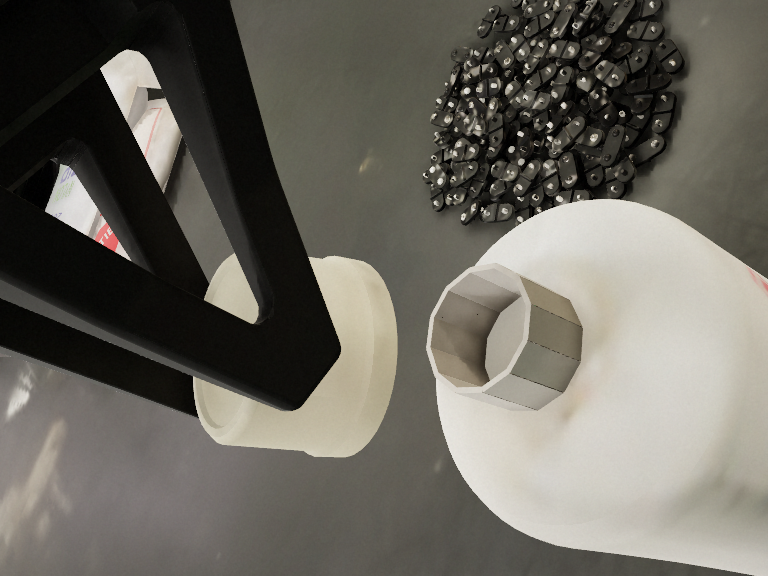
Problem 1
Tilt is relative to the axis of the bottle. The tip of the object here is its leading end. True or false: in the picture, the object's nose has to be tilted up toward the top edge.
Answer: False
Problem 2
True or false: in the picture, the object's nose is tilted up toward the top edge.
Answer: True
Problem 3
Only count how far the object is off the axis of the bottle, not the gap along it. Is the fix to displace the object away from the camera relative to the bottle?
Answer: Yes
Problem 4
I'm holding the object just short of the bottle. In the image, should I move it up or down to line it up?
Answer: up
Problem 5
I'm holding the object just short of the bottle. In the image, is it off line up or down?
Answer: down
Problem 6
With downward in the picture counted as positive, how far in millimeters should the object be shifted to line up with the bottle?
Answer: -15.5 mm
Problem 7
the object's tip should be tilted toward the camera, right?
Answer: no
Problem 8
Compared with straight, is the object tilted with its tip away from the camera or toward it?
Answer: It's tilted with its tip toward the camera.
